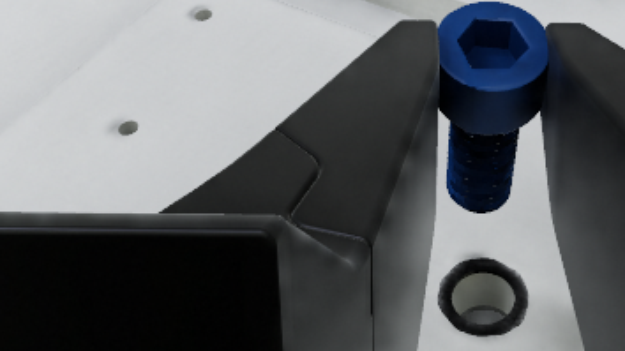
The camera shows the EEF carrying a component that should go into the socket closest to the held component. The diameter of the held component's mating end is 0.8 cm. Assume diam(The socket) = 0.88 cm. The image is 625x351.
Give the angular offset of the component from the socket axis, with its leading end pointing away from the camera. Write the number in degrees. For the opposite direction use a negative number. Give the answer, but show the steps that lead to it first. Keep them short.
If it were straight, the component would be seen about 40° from end-on
It's seen about 32° from end-on
Its rear end leans 40 - 32 = 8° closer to the camera, so its leading end points farther from the camera
=> 8
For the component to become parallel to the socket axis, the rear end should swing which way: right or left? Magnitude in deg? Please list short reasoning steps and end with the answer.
Leading end at [478, 186]
20 mm back along its center line: [487, 89]
If it were straight, that would be at [474, 70]
The difference has a component of 12.6 px right
At about 8.98 px/mm, that's 12.6 / 8.98 = 1.4 mm
Its rear end leans asin(1.4 / 20) = 4° that way, so its leading end points left
=> Left, 4°
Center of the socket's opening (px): [483, 296]
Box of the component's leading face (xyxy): [445, 159, 510, 215]
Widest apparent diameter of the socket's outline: 64 px
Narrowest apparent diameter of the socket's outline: 54 px
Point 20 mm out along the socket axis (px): [480, 203]
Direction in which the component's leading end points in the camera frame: [0.00, 0.68, 0.73]
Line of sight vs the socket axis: 34°
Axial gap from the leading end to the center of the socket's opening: 23.0 mm
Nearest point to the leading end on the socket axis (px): [479, 188]
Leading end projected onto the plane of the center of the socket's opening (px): [481, 294]
